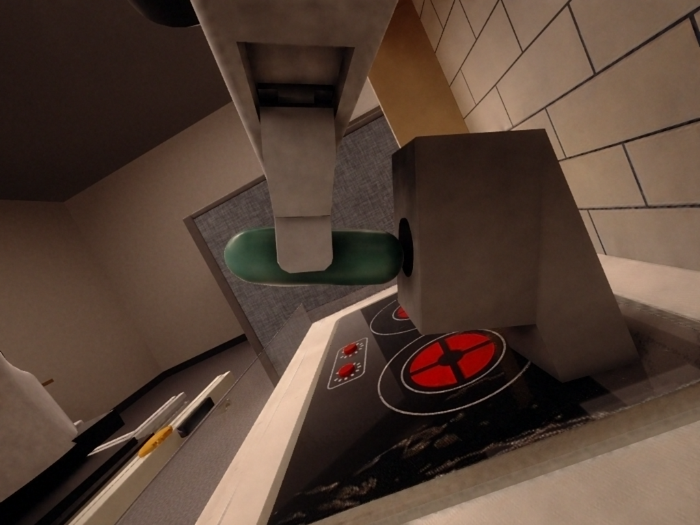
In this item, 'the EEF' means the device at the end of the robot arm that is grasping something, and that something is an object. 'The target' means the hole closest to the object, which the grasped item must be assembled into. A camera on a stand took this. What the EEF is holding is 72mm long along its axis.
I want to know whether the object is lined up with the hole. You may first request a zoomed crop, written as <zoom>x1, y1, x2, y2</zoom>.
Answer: <zoom>200, 100, 510, 410</zoom>
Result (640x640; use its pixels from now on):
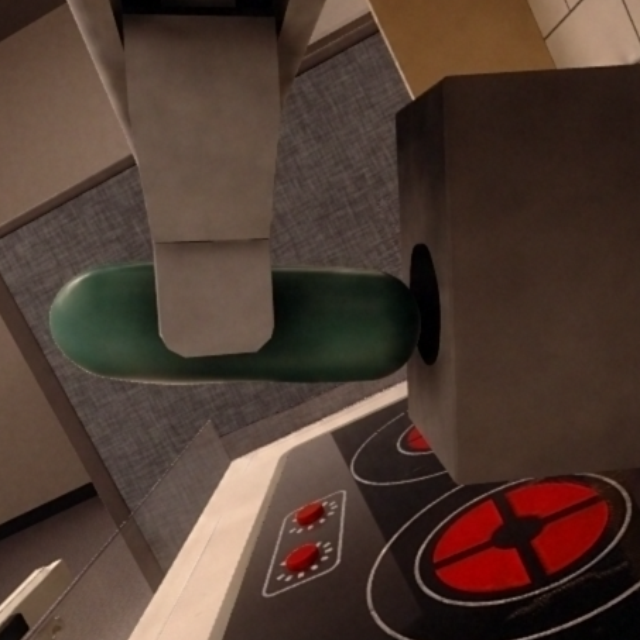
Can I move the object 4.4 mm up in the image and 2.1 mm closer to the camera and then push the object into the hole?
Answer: No. Tilt the object's tail end 5° down in the image and 6° farther from the camera, pivoting on its leading end. Then make that move, and push it straight in.
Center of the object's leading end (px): (417, 324)
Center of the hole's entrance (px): (423, 302)
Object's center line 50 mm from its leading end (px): (170, 322)
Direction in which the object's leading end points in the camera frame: [0.99, 0.01, 0.16]
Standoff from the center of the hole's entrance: 1.1 mm
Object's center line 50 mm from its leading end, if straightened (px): (174, 345)
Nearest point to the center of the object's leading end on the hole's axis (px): (418, 303)
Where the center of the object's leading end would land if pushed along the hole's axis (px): (423, 324)
